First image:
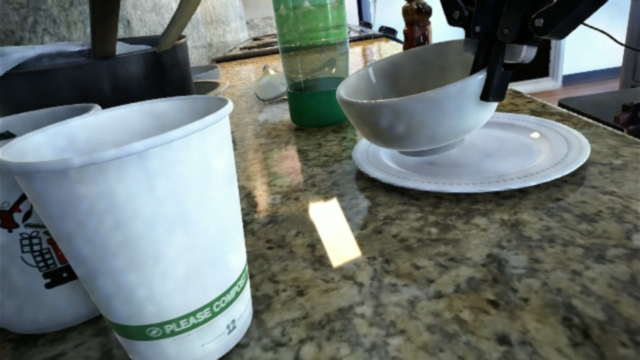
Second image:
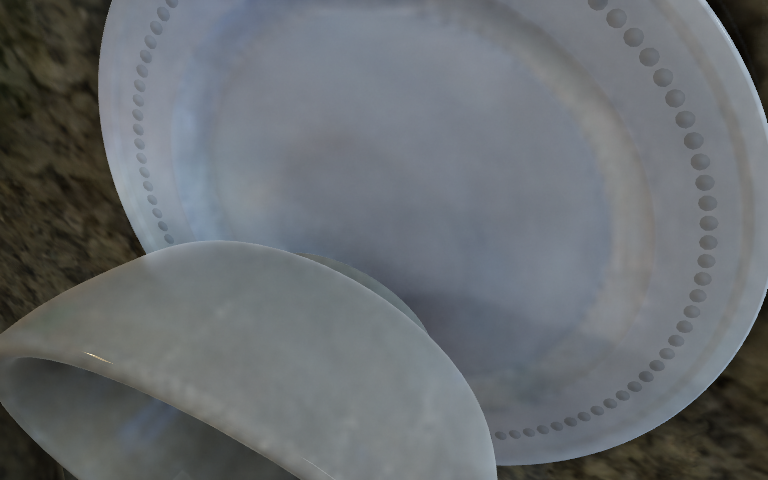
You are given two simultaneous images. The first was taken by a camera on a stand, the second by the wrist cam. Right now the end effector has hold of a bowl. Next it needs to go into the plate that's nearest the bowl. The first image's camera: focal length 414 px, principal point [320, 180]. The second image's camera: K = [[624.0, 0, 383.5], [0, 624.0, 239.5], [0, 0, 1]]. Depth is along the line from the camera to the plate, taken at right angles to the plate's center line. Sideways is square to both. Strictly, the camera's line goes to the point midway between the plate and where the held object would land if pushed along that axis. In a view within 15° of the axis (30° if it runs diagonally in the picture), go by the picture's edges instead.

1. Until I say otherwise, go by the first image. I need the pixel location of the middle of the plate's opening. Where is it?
[466, 143]
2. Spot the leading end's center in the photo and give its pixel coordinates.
[430, 139]
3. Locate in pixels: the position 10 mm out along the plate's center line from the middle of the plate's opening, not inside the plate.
[466, 132]
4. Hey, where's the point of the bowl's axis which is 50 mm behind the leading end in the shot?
[419, 83]
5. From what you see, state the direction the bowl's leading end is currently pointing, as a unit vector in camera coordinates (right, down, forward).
[0.30, 0.85, 0.44]
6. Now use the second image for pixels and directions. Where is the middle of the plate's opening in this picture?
[395, 232]
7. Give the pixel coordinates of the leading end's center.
[340, 326]
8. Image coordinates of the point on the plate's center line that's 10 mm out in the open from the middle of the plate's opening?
[382, 252]
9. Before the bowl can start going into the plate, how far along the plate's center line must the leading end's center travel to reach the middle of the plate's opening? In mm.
11.0 mm
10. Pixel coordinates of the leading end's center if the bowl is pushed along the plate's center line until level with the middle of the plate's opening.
[355, 303]
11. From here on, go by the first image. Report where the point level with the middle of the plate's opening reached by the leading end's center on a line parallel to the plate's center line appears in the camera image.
[431, 151]
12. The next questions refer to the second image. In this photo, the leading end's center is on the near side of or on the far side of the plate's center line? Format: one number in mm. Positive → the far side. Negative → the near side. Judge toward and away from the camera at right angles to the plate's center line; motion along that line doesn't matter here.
32.9
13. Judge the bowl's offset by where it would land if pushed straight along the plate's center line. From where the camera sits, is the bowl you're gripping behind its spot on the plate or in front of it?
Behind
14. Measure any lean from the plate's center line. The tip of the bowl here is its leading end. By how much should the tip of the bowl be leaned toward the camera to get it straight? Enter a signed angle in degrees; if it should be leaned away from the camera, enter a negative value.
-9.8°
